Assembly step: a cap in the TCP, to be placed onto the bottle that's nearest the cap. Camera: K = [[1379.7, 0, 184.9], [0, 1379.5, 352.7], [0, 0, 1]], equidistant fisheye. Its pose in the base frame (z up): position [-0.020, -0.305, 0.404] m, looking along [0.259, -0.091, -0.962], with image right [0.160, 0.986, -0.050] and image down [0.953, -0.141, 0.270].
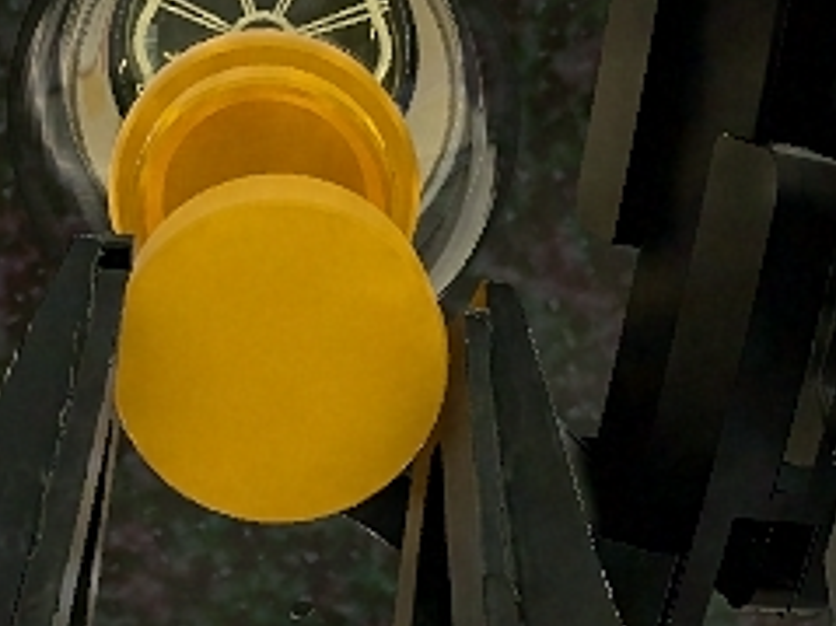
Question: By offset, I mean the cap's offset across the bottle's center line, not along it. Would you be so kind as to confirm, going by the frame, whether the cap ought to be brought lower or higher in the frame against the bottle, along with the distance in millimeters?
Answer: Higher, 10.6 mm
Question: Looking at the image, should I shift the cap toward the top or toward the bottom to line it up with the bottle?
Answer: Shift it toward the top of the image.
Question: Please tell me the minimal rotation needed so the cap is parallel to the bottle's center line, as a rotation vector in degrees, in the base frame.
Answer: [0, -1, 0]
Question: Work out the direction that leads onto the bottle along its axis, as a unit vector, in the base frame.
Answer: [0.00, 0.00, -1.00]
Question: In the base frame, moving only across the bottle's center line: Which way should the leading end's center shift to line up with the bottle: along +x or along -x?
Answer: -x
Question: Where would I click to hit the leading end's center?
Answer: x=277, y=329
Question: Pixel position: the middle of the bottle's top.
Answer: x=264, y=211
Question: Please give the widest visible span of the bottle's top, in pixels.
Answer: 272 px
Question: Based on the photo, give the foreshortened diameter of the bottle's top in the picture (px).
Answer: 265 px
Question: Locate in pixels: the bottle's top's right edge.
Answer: x=401, y=214
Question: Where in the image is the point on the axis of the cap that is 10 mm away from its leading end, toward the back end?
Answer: x=278, y=360
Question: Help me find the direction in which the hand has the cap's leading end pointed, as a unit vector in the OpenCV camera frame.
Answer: [0.05, -0.28, 0.96]
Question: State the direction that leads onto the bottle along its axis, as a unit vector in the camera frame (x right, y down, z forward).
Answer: [0.05, -0.27, 0.96]
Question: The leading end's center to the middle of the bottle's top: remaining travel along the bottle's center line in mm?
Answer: Hard to tell when looking along the axis: about 0 to 12 mm. A side view would help.
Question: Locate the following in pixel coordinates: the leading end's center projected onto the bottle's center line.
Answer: x=264, y=215
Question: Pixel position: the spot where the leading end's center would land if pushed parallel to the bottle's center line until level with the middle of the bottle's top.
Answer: x=277, y=323
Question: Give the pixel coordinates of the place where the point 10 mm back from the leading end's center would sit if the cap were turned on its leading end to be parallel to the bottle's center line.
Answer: x=279, y=359
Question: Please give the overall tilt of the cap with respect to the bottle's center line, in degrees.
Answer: 1 degree
